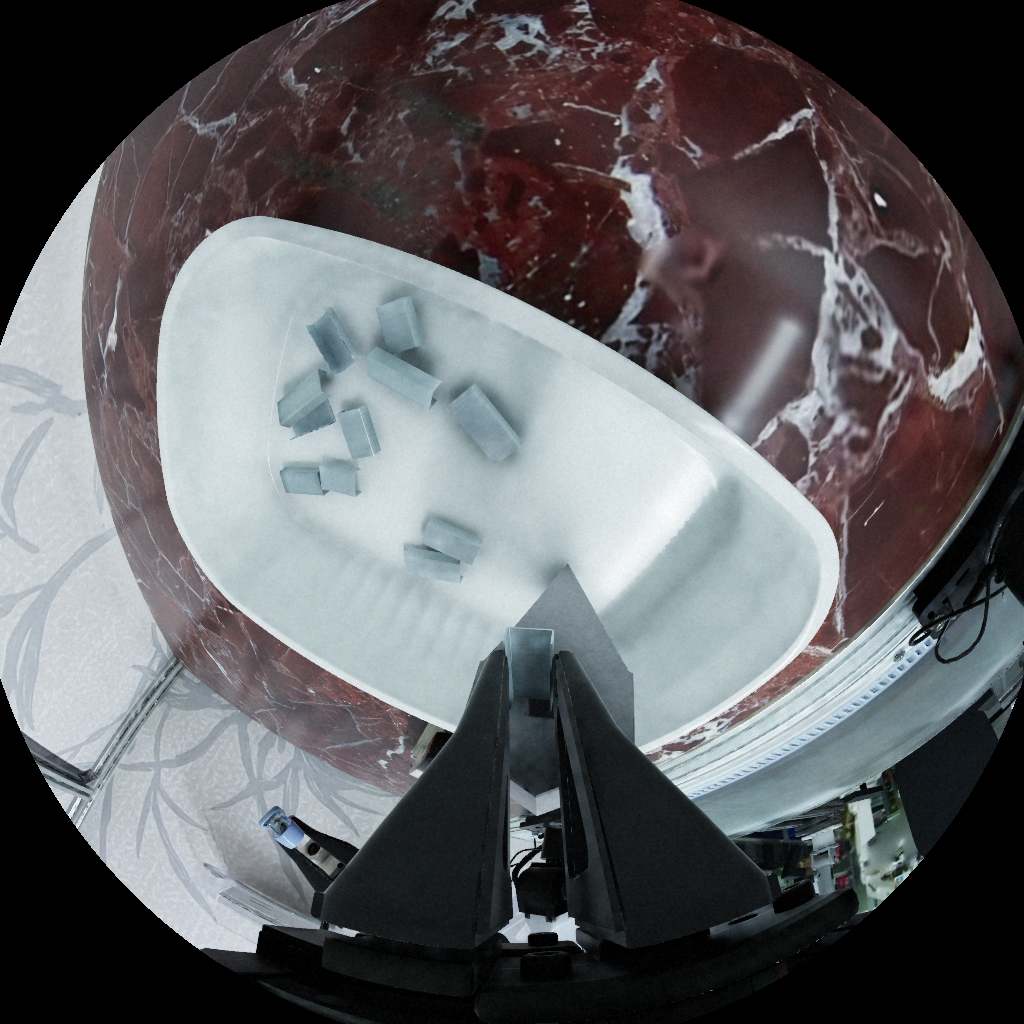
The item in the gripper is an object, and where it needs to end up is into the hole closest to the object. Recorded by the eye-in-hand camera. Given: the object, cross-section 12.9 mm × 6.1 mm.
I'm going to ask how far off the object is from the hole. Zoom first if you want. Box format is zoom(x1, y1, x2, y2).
zoom(450, 610, 600, 760)
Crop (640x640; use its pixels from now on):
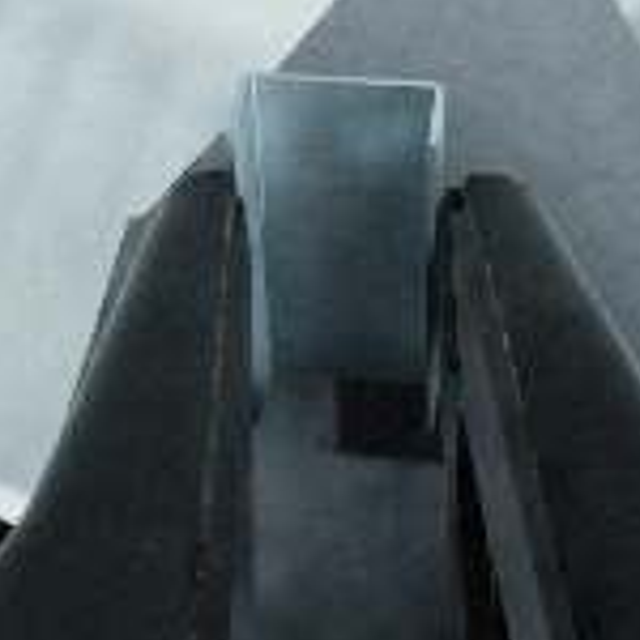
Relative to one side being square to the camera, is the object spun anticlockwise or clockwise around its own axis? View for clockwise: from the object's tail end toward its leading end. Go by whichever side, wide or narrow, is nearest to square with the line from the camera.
Clockwise
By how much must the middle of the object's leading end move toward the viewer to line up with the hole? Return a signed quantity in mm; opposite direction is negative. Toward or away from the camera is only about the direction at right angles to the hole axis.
-0.4
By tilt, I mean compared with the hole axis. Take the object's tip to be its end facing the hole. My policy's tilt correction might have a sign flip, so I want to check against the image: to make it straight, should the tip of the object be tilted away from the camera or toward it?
The tip should be tilted away from the camera.
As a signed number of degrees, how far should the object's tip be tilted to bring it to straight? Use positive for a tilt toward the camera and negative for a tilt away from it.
-10°
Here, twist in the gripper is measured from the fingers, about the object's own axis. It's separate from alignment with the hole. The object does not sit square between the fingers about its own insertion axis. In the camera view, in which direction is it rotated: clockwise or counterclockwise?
Clockwise
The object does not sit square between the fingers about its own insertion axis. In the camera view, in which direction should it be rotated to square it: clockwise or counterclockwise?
Counterclockwise
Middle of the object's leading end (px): [346, 404]
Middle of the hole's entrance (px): [428, 411]
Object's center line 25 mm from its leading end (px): [338, 159]
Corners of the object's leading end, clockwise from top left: [266, 366], [439, 380], [431, 442], [252, 427]
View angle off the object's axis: 39°
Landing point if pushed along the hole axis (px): [347, 417]
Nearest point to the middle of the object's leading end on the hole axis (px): [429, 398]
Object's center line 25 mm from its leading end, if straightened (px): [336, 208]
